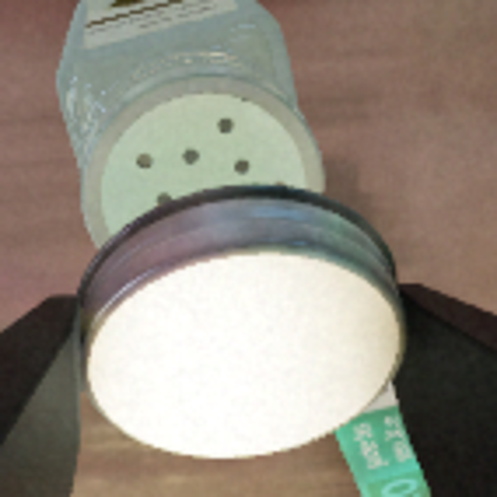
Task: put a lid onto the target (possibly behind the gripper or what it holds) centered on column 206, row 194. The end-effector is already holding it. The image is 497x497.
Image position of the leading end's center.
[237, 310]
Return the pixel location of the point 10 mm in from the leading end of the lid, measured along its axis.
[245, 366]
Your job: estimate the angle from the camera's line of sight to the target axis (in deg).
24.2°
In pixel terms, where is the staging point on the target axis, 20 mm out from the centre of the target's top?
[222, 253]
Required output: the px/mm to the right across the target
6.4
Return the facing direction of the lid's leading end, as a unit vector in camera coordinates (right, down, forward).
[0.04, -0.63, 0.78]
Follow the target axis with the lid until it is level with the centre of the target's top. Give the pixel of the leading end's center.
[219, 240]
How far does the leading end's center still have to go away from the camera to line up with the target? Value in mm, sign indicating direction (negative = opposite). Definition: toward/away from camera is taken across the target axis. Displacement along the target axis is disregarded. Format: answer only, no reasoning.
-8
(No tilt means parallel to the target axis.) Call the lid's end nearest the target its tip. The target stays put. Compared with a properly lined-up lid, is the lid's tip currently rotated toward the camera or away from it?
The tip is rotated 14.0° toward the camera.
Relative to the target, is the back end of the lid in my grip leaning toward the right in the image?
No
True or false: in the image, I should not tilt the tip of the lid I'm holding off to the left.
False
